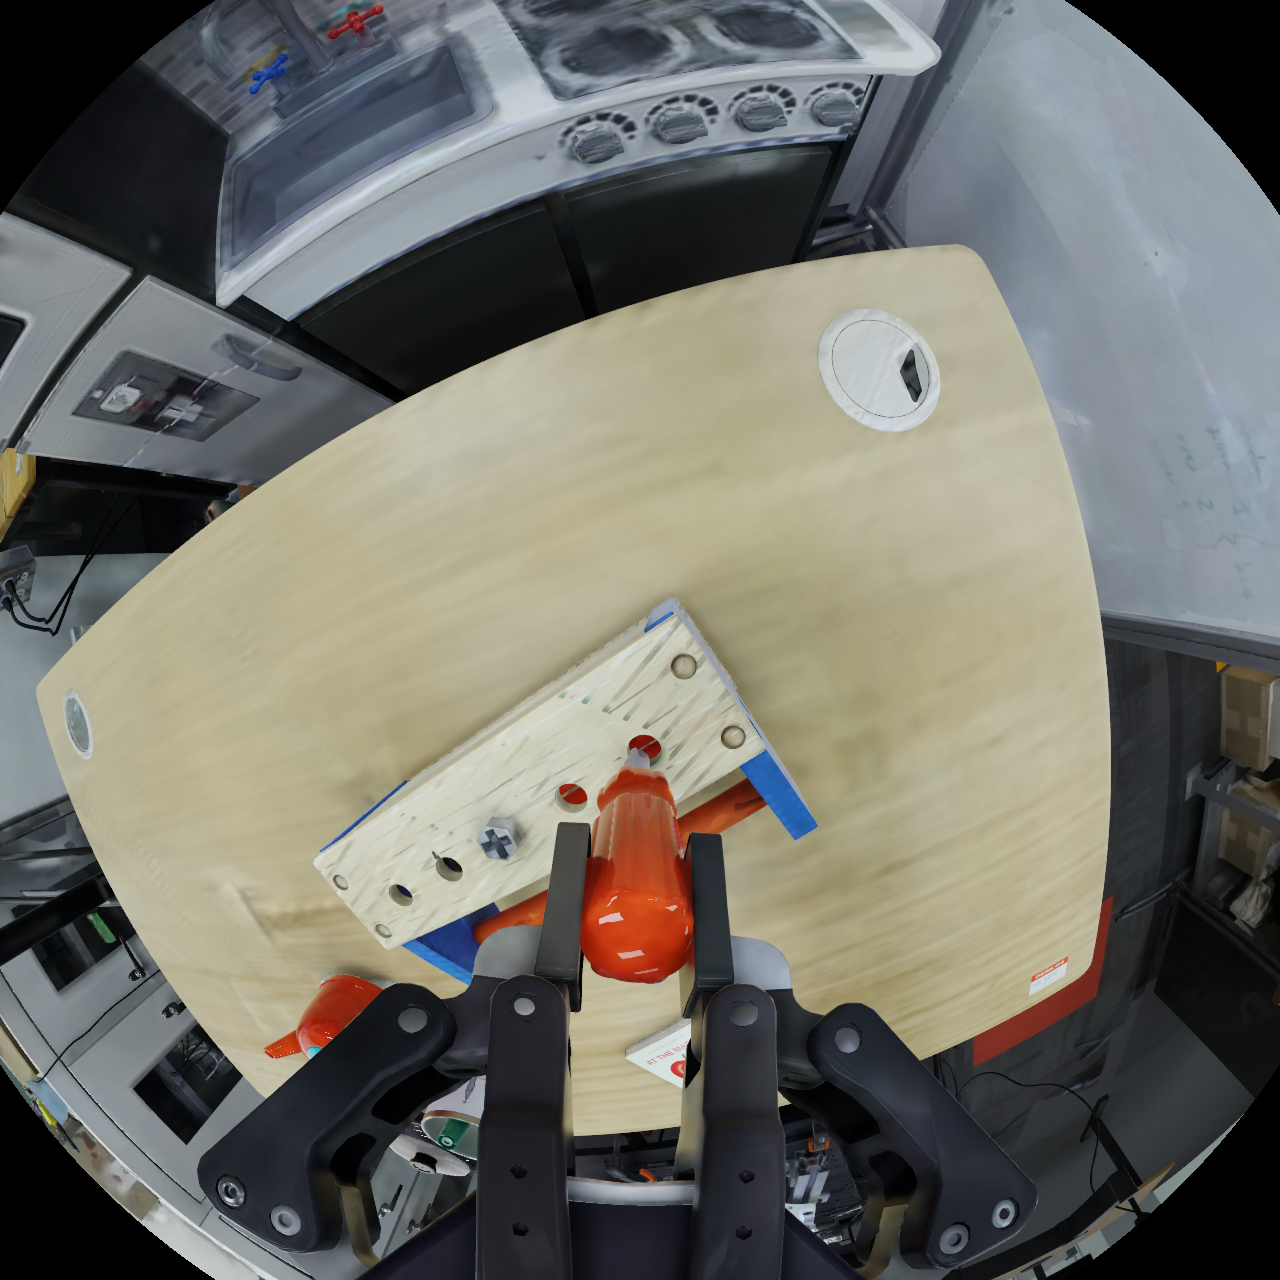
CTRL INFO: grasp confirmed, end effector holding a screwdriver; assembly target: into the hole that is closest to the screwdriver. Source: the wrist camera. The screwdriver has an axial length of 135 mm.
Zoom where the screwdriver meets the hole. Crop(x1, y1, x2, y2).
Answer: crop(590, 710, 690, 810)
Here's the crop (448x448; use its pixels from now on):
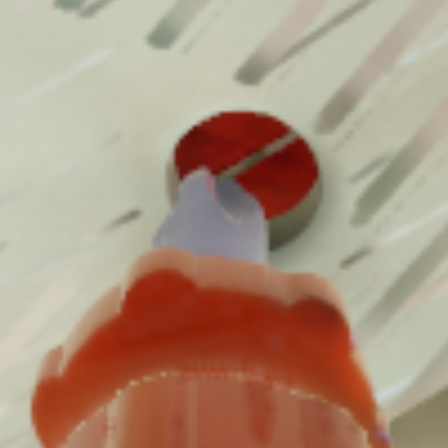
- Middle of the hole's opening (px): (242, 183)
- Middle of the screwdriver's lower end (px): (208, 192)
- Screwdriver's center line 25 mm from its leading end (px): (210, 274)
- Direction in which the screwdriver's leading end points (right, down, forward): [-0.01, -0.07, 1.00]
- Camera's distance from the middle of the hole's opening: 22.8 cm
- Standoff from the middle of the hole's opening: 1.7 mm

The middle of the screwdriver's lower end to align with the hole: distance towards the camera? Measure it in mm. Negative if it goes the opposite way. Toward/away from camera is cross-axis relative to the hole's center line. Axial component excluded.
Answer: 0.8

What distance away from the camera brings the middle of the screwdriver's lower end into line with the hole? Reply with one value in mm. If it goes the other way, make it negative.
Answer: -0.8

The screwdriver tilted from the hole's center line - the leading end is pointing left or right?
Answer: Left

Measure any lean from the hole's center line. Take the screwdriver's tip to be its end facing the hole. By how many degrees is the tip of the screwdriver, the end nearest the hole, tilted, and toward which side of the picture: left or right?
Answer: 3.3° to the left

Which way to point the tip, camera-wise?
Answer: Toward the camera.

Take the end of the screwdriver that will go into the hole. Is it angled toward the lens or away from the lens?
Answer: Away from the lens
